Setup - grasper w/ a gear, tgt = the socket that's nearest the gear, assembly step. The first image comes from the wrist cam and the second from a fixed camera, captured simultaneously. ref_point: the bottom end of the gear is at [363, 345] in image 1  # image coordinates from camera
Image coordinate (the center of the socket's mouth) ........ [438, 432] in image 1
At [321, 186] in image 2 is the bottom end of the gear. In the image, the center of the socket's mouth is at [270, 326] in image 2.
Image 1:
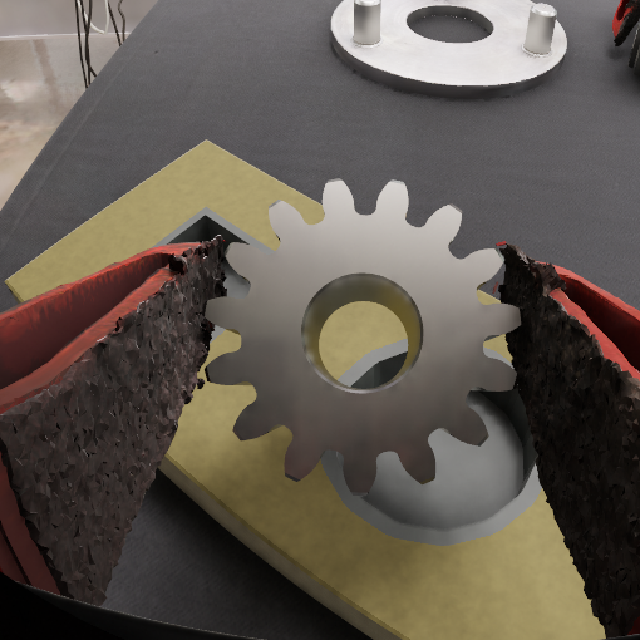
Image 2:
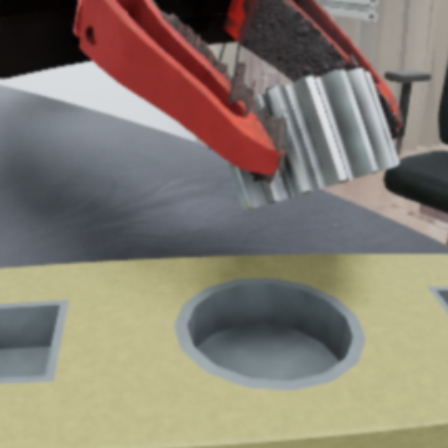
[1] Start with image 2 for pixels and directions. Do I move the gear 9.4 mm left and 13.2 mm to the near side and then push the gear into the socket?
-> Not yet. Tilt the gear's back end 23.2° right and 18.8° to the near side, pivoting on its leading end. Then make that move, and slide it straight in.
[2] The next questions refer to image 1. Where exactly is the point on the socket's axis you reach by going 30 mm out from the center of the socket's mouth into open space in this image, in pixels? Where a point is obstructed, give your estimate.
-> [454, 362]
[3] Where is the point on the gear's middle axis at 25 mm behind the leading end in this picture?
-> [362, 332]
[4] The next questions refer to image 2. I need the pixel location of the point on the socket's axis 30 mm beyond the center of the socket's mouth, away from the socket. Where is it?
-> [280, 225]
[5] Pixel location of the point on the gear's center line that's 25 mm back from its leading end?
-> [291, 95]
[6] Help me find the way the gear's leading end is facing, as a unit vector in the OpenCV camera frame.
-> [0.32, 0.92, 0.24]
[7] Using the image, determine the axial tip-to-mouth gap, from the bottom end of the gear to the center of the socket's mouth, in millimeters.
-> 36.4 mm
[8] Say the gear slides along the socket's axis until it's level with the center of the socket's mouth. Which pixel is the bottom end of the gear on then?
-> [306, 304]
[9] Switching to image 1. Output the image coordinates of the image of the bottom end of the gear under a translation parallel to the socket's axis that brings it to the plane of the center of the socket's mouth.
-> [363, 434]
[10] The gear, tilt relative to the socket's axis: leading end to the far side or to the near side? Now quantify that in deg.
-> Far side, 29.3°
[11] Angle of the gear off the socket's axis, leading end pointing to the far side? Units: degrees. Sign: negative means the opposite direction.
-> 29.3
